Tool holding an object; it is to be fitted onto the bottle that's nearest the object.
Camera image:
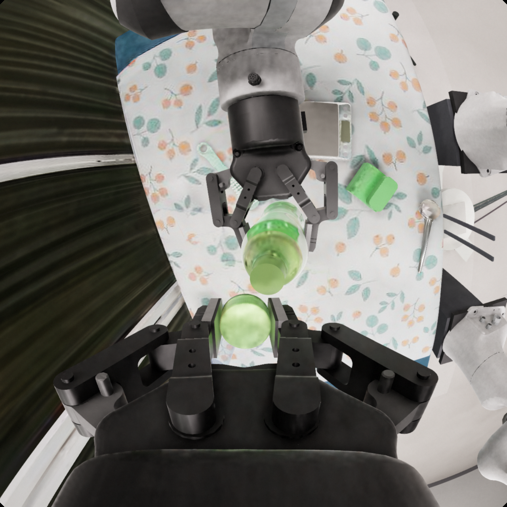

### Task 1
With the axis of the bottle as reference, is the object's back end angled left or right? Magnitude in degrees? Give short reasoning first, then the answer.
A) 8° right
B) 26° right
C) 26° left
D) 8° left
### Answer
Leading end at (245, 316)
10 mm back along its center line: (245, 322)
If it were straight, that would be at (242, 325)
The difference has a component of 2.3 px right
At about 1.68 px/mm, that's 2.3 / 1.68 = 1.4 mm
Its back end leans asin(1.4 / 10) = 8° that way, so its leading end points left
Final answer: A

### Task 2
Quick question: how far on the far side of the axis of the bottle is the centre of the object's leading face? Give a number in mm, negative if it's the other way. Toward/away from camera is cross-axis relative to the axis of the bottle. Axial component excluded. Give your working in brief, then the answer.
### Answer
Leading end at (245, 316), bottle at (267, 279)
Gap along the axis ≈ 31.6 mm
Pushed straight on, it lands at (253, 292)
Its miss has a component of 16.2 px away from the camera
Scale that way ≈ 1.2 px/mm
Offset = 16.2 / 1.2 = 13.5 mm
Final answer: 13.5

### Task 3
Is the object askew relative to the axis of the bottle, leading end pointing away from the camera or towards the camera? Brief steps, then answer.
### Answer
If it were straight, the object would be seen about 37° from end-on
It's seen about 22° from end-on
Its back end leans 37 - 22 = 15° towards the camera, so its leading end points away from the camera
Final answer: away
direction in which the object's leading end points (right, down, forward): [-0.03, -0.13, 0.99]
